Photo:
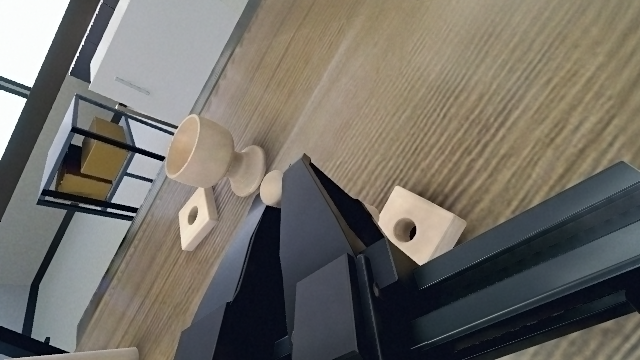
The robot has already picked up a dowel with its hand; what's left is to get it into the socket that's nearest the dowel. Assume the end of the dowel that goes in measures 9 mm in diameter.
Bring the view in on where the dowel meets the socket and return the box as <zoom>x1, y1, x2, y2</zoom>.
<zoom>330, 180, 430, 280</zoom>
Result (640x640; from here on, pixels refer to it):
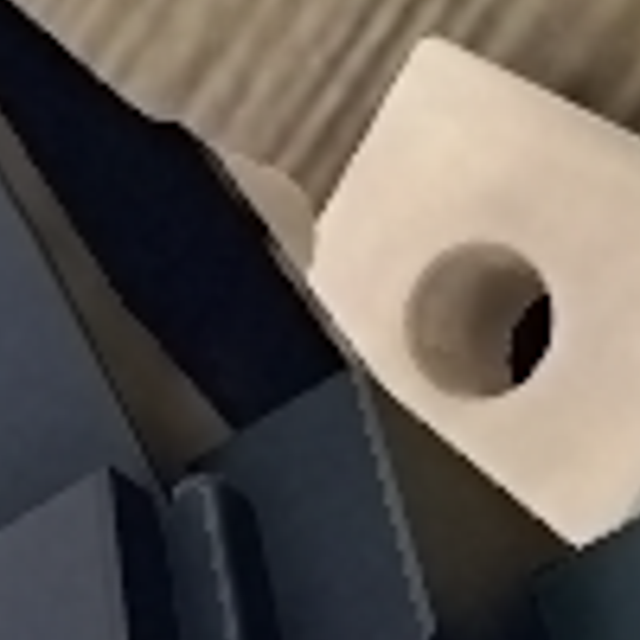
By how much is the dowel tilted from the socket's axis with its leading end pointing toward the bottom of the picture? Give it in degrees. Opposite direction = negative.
-1
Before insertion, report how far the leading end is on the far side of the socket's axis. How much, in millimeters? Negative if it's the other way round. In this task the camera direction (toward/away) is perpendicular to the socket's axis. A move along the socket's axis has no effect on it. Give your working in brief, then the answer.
Leading end at x=248, y=242, socket at x=474, y=318
Gap along the axis ≈ 20.4 mm
Pushed straight in, it lands at x=418, y=305
Its miss has a component of 58.0 px to the far side
Scale that way ≈ 14.25 px/mm
Offset = 58.0 / 14.25 = 4.1 mm
Answer: 4.1
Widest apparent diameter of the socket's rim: 158 px
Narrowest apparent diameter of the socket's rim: 144 px
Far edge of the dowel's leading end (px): x=186, y=219
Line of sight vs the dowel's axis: 30°
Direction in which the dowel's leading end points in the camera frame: [0.61, 0.25, 0.75]
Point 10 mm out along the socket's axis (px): x=398, y=290
